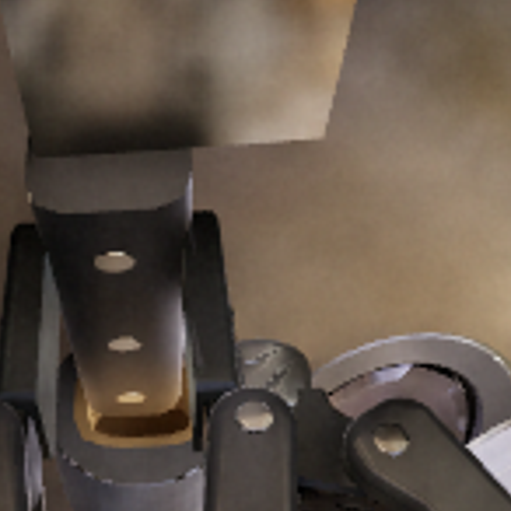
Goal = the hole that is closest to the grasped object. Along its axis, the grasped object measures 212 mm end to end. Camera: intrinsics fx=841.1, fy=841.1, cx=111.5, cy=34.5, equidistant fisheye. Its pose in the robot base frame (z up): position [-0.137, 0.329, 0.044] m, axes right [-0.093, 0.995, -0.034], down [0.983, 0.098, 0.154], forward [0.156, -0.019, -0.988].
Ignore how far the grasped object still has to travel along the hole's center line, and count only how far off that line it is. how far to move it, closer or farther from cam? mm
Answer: closer, 3.8 mm
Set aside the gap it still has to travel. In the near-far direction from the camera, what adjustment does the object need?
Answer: Move it nearer the camera.
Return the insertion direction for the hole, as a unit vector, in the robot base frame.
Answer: [0.89, 0.13, -0.43]
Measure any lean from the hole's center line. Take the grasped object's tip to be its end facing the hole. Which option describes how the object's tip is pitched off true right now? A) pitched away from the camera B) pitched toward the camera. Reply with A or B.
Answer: A
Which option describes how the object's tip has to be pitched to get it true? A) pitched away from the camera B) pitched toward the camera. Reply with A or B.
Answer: B
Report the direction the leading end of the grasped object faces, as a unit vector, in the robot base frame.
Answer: [0.76, 0.11, -0.64]
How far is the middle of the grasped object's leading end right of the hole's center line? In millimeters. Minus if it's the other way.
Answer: -1.8
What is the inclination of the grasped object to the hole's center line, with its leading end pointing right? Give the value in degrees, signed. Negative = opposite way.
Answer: 1.1
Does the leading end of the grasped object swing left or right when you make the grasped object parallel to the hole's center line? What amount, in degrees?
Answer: 1.1° left
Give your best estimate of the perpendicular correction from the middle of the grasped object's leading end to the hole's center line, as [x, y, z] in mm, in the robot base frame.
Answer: [1.3, 2.2, 3.4]
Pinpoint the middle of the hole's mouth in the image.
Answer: (140, 400)
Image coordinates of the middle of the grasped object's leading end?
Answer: (132, 381)
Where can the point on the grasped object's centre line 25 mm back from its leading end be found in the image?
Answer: (128, 351)
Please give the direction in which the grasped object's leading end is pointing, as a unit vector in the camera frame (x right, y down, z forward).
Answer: [0.06, 0.66, 0.75]
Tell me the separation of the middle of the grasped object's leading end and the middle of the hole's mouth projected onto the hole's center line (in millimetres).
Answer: 4.6
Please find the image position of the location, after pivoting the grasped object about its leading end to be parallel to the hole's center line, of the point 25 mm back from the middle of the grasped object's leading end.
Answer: (128, 330)
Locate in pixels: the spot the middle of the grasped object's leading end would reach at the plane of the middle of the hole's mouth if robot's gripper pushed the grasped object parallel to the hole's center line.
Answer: (133, 390)
